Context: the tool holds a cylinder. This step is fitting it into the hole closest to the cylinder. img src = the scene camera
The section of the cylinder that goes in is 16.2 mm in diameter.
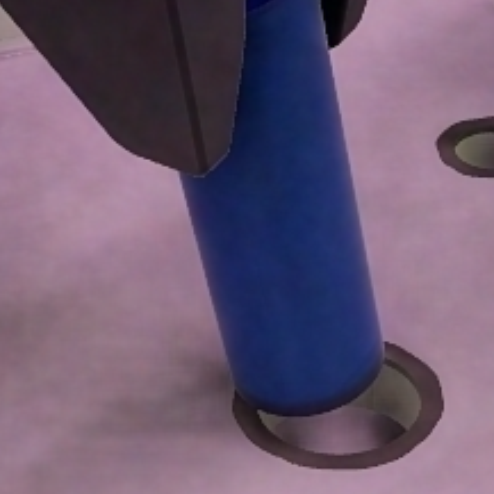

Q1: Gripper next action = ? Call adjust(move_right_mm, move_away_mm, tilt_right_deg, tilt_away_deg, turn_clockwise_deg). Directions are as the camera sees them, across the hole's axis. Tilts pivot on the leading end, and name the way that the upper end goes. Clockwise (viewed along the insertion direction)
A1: adjust(3.1, -2.2, 9, 6, 0)
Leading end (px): [308, 363]
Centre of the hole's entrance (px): [338, 400]
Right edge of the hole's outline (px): [421, 399]
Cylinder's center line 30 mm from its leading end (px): [256, 140]
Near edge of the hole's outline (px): [339, 454]
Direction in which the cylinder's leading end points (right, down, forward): [0.18, 0.62, 0.76]
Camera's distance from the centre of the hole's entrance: 25.3 cm
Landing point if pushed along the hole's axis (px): [308, 386]
